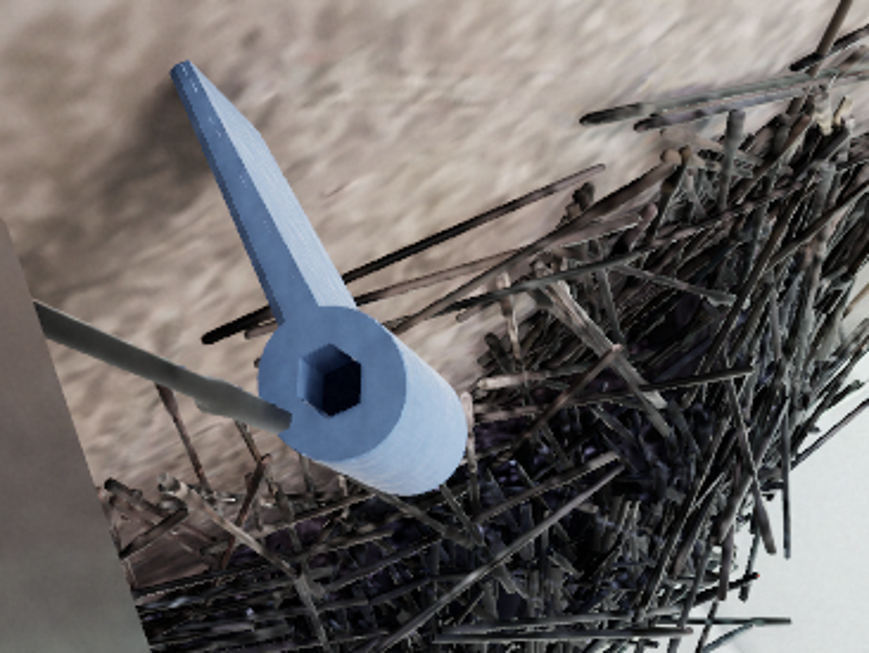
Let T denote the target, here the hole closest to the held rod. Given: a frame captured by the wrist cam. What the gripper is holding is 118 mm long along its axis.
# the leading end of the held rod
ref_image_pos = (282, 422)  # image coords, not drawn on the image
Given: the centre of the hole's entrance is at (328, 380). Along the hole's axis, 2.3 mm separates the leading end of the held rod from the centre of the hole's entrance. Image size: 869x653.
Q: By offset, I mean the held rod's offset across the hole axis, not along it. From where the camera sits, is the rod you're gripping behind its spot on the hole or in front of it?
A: Behind

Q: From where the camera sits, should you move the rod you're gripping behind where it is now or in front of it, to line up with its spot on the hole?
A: In front

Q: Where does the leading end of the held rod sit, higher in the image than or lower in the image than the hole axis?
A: lower

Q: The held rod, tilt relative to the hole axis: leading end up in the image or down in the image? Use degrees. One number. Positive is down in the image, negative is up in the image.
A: -1

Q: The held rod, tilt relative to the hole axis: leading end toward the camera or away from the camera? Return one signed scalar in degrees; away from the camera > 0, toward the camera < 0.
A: +1

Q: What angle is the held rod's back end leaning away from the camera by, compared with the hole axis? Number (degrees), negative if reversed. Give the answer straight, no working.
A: -1

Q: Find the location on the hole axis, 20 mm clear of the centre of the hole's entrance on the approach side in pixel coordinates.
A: (273, 344)

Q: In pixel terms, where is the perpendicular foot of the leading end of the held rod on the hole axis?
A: (323, 376)

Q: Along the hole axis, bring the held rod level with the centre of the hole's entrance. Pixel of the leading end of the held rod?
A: (288, 425)
